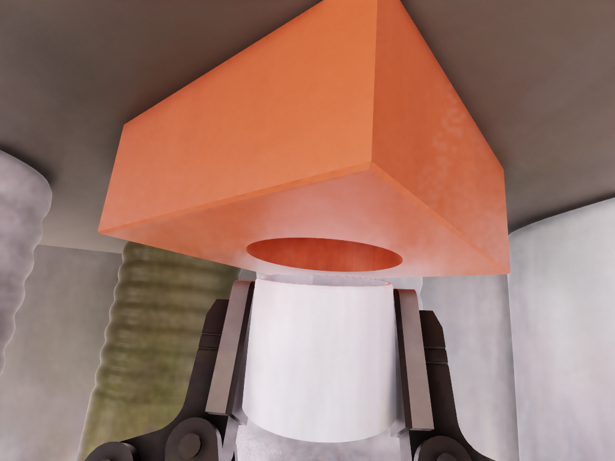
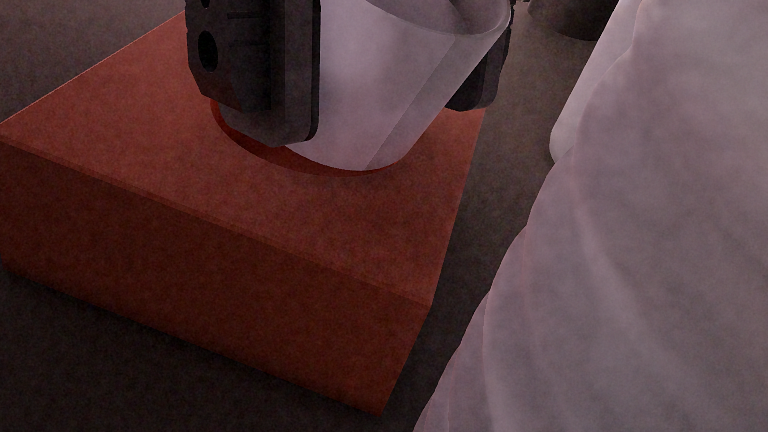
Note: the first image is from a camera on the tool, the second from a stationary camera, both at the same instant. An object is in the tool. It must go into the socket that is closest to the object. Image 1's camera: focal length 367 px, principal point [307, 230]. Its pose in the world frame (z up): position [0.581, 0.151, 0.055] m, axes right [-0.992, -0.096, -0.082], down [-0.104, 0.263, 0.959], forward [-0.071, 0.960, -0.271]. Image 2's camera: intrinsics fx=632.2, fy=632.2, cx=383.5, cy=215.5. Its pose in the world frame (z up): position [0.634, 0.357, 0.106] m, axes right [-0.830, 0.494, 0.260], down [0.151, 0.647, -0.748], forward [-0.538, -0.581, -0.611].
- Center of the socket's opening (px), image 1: [323, 257]
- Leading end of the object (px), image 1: [323, 279]
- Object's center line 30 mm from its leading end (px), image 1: [319, 383]
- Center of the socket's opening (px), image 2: [313, 114]
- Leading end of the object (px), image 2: [330, 100]
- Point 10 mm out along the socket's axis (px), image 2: [322, 74]
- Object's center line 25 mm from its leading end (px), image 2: [378, 3]
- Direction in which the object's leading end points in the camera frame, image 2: [-0.41, 0.60, 0.69]
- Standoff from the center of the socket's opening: 5.6 mm
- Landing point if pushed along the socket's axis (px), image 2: [325, 123]
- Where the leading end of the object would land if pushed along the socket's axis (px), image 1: [324, 260]
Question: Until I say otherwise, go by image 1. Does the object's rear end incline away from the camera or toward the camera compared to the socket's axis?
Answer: Away
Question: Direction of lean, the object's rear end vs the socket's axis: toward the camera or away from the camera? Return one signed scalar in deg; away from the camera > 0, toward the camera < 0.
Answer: 13
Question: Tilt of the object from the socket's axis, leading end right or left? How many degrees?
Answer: Left, 2°
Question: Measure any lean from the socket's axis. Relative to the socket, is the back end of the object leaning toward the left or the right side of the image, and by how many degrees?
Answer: Toward the right side, 2 degrees
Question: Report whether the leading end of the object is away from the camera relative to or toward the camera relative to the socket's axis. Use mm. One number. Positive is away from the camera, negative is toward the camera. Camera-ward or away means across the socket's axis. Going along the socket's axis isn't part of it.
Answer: 3.7
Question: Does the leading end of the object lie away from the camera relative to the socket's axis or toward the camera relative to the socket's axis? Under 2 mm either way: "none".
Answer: Away
